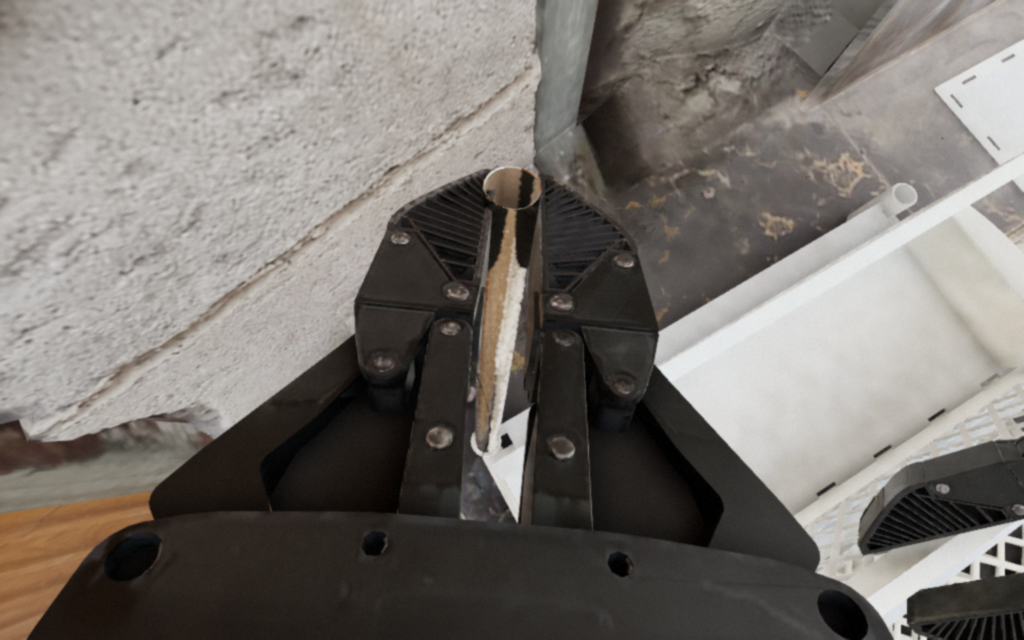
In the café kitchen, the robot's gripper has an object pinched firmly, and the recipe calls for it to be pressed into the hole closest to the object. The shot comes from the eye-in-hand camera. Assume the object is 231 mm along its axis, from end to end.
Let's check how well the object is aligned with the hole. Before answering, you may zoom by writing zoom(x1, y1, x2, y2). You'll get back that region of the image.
zoom(430, 380, 530, 480)
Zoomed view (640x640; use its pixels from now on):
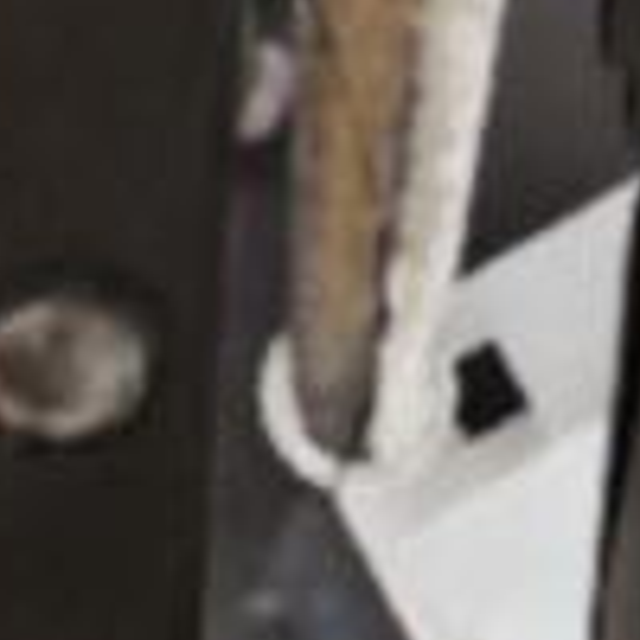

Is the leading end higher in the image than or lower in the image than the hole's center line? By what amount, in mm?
0 mm

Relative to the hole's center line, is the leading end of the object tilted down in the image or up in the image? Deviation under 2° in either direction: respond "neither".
Down
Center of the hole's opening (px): (358, 391)
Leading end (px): (359, 386)
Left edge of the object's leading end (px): (283, 385)
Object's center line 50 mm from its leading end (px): (376, 226)
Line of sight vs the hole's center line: 1°
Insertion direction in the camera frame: [-0.04, 0.24, 0.97]
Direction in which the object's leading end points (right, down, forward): [-0.07, 0.50, 0.87]

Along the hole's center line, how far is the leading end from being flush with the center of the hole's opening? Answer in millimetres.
Unclear from nearly end-on: about 0 to 34 mm. A side view would settle it.
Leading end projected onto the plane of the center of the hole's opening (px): (359, 387)
